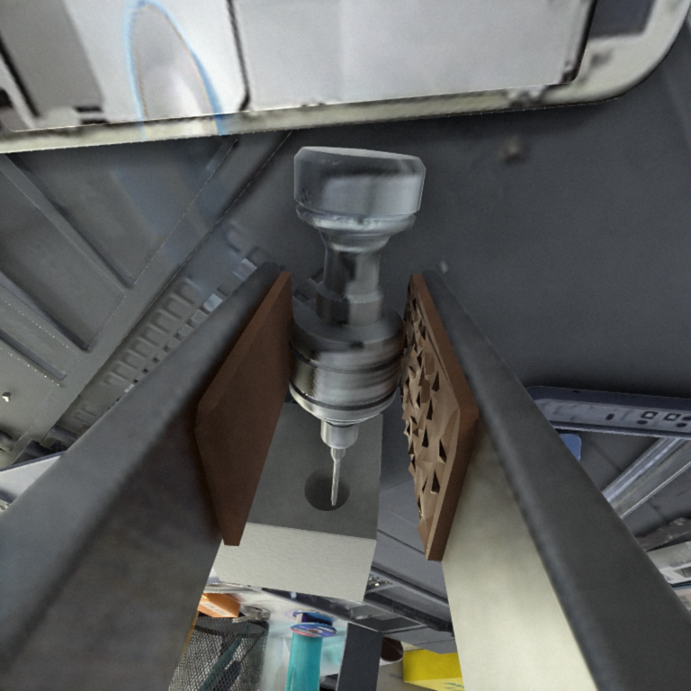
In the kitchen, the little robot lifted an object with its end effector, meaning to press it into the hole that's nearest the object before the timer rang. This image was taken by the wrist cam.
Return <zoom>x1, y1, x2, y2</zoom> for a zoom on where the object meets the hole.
<zoom>190, 360, 480, 650</zoom>
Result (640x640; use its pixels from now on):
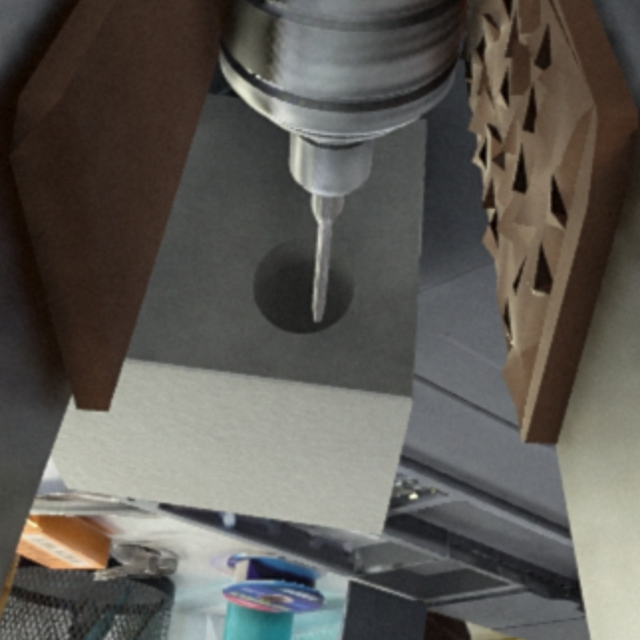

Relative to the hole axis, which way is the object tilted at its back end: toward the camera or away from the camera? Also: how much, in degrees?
12° away

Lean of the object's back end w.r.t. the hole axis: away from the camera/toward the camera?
Away

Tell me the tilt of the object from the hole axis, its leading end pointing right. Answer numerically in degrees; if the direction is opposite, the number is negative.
-2

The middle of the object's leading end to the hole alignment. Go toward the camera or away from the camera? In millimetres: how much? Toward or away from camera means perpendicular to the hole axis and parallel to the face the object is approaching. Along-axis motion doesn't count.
6.8 mm away

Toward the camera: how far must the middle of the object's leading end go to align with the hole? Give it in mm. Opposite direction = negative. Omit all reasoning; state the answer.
-6.8

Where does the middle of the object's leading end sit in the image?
(317, 320)

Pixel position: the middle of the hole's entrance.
(304, 283)

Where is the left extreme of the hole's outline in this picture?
(253, 282)

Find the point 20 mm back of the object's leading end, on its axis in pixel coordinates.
(326, 211)

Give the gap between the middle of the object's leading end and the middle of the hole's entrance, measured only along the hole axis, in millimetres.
3.3

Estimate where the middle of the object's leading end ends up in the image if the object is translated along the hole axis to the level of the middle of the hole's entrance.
(317, 331)

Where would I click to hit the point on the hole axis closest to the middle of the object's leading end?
(304, 272)

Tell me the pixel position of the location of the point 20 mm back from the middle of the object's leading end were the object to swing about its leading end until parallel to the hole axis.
(320, 240)

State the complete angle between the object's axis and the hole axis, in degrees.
12

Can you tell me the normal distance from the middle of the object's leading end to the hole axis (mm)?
7.0
